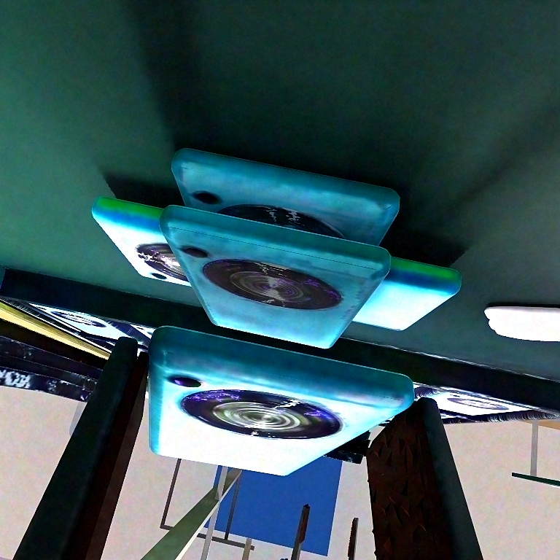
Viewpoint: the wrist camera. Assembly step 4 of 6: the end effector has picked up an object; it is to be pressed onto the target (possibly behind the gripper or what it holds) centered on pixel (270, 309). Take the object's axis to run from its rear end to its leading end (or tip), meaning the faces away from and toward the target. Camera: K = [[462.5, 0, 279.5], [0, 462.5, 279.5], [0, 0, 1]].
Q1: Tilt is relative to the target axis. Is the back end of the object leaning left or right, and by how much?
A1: Right, 3.9°
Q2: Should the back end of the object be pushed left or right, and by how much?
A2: Left, 3.9°
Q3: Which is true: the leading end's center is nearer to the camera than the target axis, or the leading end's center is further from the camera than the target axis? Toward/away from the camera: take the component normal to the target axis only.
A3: Nearer
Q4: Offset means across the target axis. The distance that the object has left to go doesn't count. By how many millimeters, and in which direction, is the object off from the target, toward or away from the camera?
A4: 7.6 mm toward the camera
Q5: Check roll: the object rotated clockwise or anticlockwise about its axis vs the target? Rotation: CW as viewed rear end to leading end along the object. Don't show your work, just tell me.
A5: Clockwise
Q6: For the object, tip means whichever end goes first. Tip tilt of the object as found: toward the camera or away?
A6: As found, the tip is tilted 14.2° away from the camera.
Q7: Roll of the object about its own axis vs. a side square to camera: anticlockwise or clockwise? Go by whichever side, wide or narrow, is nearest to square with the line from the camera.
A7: Clockwise
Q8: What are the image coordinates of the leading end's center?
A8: (246, 414)
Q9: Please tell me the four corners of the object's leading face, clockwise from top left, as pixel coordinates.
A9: (153, 320), (420, 376), (291, 459), (152, 435)
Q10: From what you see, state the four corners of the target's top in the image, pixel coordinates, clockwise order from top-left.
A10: (157, 230), (386, 278), (329, 351), (211, 325)
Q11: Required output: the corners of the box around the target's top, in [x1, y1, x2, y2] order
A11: [157, 230, 386, 351]
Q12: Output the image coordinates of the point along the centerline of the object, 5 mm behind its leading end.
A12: (244, 431)
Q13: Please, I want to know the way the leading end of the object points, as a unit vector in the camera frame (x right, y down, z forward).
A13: [0.12, -0.84, 0.53]
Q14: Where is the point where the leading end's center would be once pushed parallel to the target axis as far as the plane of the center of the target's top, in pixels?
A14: (271, 304)
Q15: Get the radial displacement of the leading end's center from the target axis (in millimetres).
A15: 7.6 mm
